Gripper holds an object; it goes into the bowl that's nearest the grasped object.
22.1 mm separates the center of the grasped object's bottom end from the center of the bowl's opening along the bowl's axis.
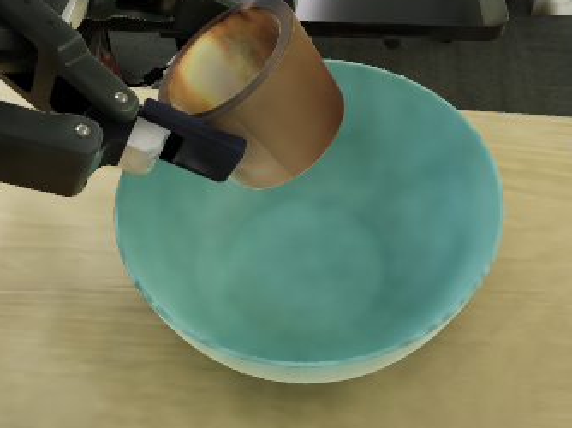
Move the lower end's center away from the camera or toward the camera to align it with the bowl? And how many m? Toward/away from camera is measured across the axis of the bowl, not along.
Toward, 0.009 m

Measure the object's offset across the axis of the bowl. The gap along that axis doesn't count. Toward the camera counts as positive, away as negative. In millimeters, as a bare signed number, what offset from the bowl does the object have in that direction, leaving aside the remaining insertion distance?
-9

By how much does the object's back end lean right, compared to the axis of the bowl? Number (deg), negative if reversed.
-30

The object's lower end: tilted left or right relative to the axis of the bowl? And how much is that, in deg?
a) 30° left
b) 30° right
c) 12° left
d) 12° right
b

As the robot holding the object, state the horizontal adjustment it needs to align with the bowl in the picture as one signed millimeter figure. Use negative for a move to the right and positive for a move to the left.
-10 mm

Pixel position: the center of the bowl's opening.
(310, 183)

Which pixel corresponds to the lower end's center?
(284, 133)

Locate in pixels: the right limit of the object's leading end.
(345, 105)

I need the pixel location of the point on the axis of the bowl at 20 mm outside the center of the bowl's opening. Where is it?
(310, 152)

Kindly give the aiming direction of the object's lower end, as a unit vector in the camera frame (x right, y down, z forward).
[0.50, 0.51, 0.70]

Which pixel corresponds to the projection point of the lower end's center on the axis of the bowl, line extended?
(310, 148)

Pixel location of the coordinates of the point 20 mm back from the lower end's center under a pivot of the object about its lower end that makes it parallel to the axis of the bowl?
(283, 97)

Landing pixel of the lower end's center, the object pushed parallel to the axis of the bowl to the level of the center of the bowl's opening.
(286, 168)
